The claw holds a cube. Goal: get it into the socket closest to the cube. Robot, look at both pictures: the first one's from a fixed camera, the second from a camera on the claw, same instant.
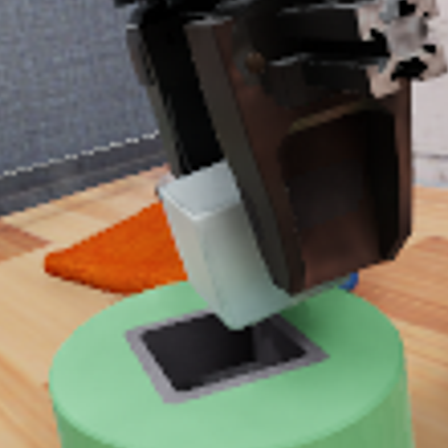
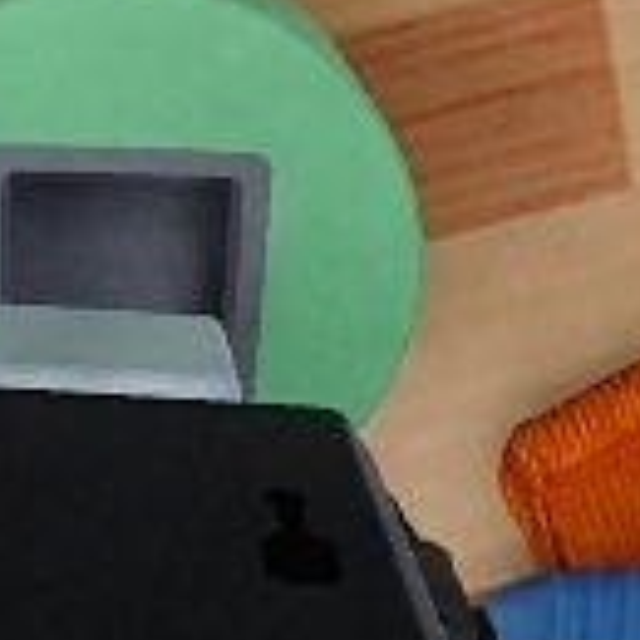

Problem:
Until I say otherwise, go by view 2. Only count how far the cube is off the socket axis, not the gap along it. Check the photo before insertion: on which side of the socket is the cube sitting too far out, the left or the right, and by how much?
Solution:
The left, 2.2 mm
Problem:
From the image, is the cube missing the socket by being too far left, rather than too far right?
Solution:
Yes
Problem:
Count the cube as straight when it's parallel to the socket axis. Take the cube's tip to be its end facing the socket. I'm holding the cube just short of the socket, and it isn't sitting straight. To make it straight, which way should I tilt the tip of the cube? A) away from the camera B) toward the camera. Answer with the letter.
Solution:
B
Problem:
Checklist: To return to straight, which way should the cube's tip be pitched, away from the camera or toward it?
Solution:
The tip should be pitched 10° toward the camera.
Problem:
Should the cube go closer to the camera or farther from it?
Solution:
Closer
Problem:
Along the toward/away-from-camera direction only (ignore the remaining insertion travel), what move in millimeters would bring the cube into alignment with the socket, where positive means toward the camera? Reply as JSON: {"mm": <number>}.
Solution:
{"mm": 11.1}
